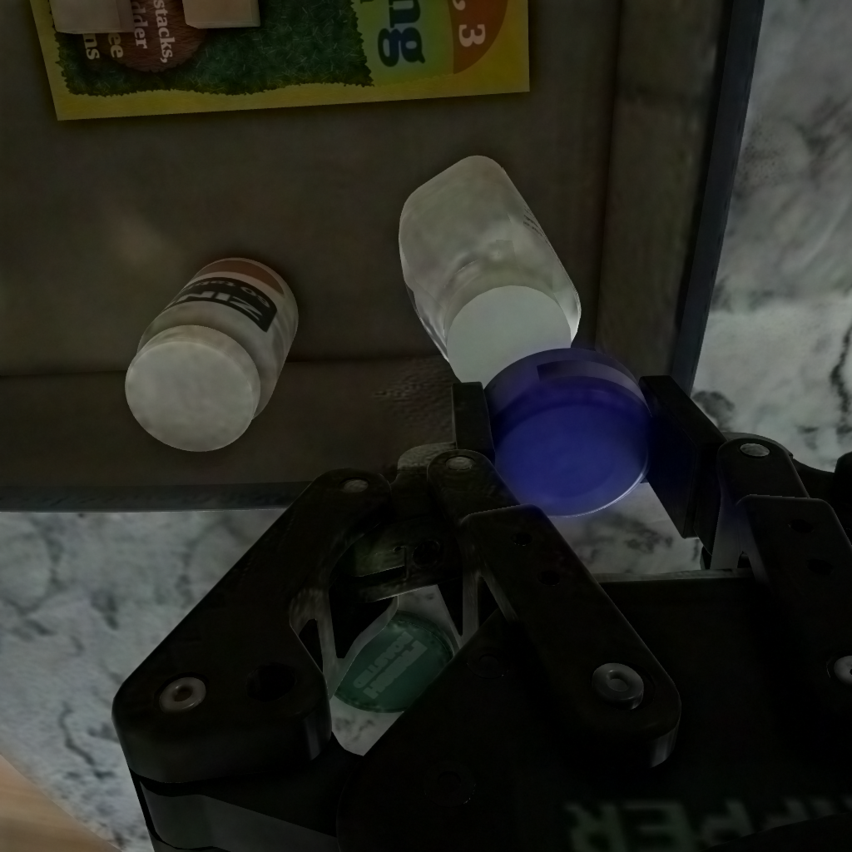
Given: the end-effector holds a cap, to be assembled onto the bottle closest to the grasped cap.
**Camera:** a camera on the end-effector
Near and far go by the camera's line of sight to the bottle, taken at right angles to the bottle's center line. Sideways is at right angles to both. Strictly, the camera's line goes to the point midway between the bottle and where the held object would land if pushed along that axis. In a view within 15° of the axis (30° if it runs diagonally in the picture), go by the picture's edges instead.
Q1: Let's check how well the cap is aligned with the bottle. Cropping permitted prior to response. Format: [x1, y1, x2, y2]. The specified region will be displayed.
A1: [390, 200, 740, 550]
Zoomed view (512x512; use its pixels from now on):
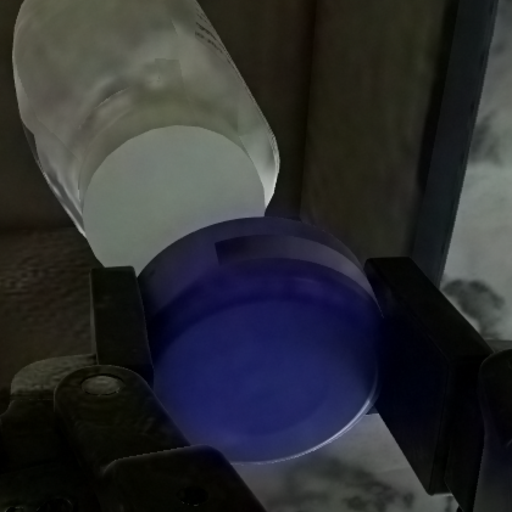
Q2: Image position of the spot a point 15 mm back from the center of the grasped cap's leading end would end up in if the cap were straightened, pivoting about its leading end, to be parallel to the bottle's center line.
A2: (262, 359)
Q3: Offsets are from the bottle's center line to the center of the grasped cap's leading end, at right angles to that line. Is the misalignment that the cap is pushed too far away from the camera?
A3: Yes
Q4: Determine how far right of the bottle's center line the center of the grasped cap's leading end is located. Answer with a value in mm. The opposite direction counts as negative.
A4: 5.6
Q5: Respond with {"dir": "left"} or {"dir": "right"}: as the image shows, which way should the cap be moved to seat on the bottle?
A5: {"dir": "left"}
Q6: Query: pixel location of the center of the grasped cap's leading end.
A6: (244, 314)
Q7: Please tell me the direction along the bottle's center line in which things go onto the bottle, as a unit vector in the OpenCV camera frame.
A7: [-0.02, -0.48, 0.88]
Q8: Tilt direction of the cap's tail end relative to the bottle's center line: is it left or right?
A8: left
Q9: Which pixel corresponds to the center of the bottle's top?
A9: (174, 213)
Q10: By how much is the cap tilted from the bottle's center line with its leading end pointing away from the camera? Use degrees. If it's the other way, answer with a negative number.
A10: -10.3
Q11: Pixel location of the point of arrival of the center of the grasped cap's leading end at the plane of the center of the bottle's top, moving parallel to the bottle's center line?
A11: (205, 217)
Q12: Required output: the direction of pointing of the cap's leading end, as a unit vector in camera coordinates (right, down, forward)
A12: [-0.01, -0.64, 0.77]
